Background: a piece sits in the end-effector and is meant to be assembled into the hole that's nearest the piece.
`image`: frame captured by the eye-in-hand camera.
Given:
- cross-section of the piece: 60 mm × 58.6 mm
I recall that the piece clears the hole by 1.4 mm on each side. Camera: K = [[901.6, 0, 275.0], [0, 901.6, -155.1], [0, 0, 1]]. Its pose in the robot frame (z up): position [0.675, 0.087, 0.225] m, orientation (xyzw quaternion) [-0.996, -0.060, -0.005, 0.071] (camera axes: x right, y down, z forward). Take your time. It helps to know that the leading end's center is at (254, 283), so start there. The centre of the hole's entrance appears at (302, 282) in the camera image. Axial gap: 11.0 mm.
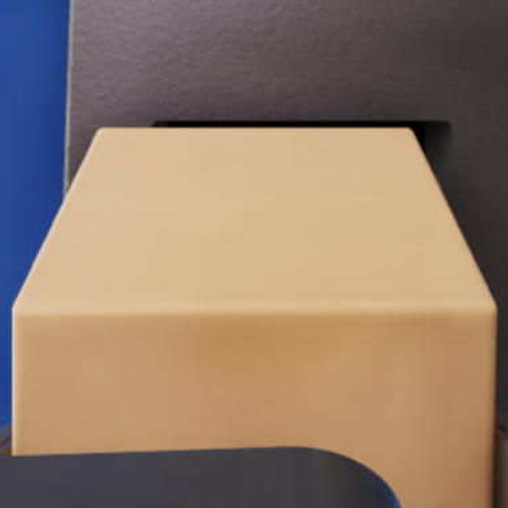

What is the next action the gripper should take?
Tilt the piece's rear end 11 degrees nearer to the camera, pivoting on its leading end. Move the piece 9.2 mm to the right and 4.1 mm further from the camera. Then guide it straight in.
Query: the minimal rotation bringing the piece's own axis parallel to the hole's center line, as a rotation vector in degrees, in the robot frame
[-11, -2, 0]
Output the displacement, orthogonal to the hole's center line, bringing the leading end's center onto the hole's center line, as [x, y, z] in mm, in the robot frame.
[9.8, -2.4, 0.0]
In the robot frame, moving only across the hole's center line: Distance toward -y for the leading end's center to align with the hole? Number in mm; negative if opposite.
+2.4
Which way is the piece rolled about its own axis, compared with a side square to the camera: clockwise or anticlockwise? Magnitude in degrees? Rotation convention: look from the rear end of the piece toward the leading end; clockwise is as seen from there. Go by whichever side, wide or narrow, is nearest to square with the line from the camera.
0 degrees
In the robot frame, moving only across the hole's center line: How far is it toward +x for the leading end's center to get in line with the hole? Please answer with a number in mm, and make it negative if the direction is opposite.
+9.8
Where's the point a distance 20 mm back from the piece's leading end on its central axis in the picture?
(254, 347)
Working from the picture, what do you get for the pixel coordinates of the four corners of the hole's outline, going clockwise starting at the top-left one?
(151, 120), (451, 120), (459, 452), (144, 454)
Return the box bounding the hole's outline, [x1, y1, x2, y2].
[144, 120, 459, 454]
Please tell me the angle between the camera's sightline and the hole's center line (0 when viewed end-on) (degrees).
18
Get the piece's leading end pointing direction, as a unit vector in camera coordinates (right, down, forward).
[-0.02, -0.05, 1.00]
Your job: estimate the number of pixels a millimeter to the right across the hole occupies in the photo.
5.0
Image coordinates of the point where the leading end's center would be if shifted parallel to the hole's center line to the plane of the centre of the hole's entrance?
(255, 264)
